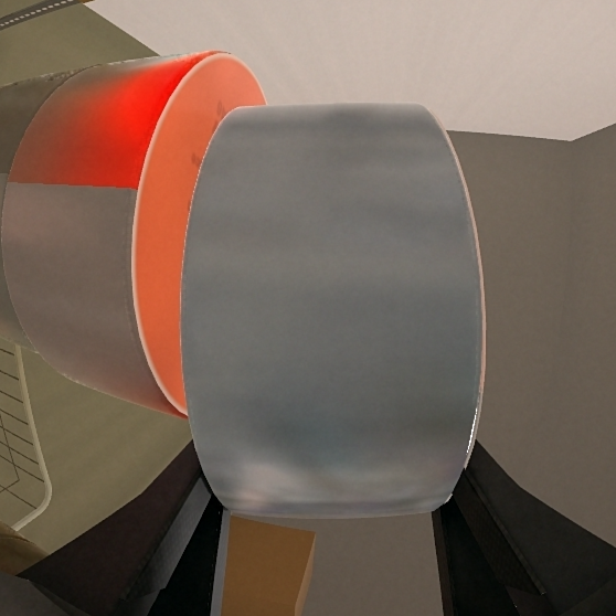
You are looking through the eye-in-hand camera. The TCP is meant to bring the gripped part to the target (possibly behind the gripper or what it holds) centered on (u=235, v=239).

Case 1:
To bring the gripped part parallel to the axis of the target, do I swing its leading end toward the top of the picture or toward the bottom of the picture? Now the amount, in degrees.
Up, 6°
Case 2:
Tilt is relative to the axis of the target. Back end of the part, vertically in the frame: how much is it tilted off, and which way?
6°, up
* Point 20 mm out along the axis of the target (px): [289, 243]
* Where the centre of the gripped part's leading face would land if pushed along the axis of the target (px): [219, 306]
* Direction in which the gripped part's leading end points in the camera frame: [-1.00, 0.02, 0.04]
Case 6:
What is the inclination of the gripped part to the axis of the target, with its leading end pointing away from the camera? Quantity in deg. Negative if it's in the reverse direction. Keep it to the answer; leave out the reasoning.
-6
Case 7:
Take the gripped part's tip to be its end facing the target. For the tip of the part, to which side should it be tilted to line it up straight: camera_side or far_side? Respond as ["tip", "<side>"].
["tip", "far_side"]
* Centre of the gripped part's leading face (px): [252, 310]
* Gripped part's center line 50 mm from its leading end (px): [407, 307]
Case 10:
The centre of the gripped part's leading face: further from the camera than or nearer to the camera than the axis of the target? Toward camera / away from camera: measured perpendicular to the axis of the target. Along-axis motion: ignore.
Nearer
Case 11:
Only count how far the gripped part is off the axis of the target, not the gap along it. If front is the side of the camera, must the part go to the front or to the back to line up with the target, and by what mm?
To the back, 9 mm.
